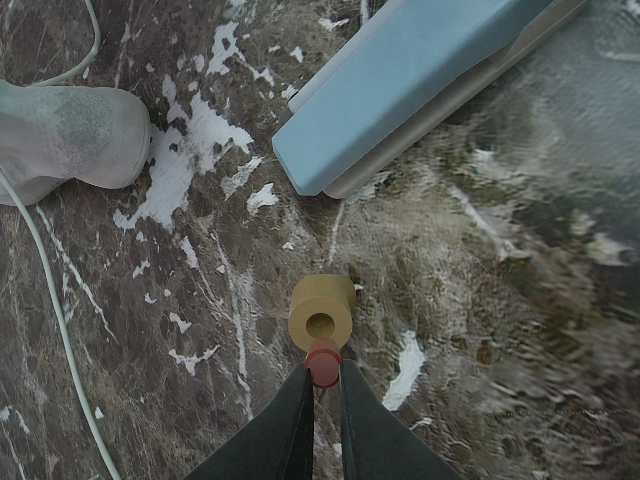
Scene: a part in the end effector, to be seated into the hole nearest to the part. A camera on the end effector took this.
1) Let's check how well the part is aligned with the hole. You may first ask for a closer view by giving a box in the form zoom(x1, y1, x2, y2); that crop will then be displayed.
zoom(240, 280, 440, 480)
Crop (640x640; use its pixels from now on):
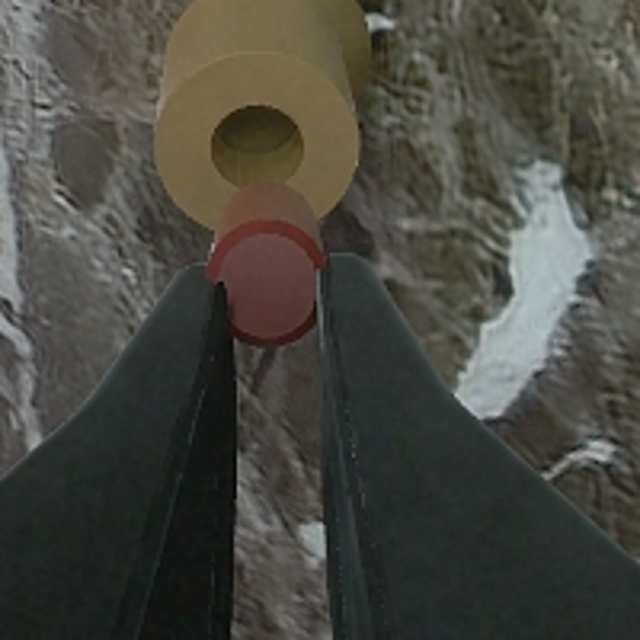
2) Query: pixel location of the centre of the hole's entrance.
(257, 148)
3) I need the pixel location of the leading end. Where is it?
(267, 230)
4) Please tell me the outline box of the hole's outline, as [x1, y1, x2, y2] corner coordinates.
[210, 105, 303, 190]
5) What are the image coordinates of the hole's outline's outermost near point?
(254, 104)
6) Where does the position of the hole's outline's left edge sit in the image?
(209, 150)
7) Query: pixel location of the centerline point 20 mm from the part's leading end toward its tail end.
(267, 261)
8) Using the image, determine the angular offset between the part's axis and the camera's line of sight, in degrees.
9
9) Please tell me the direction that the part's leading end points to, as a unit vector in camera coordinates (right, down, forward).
[0.01, 0.12, 0.99]
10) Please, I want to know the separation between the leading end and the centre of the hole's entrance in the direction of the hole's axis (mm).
22
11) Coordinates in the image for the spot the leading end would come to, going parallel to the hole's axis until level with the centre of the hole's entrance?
(262, 146)
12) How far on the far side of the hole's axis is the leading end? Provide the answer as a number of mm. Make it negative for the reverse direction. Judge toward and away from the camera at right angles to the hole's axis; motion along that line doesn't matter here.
0
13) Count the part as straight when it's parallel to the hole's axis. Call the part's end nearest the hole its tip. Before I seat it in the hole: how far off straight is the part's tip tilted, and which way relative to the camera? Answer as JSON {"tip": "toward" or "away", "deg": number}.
{"tip": "away", "deg": 22}
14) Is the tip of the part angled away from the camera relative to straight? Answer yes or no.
yes
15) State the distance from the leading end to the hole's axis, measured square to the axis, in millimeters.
1
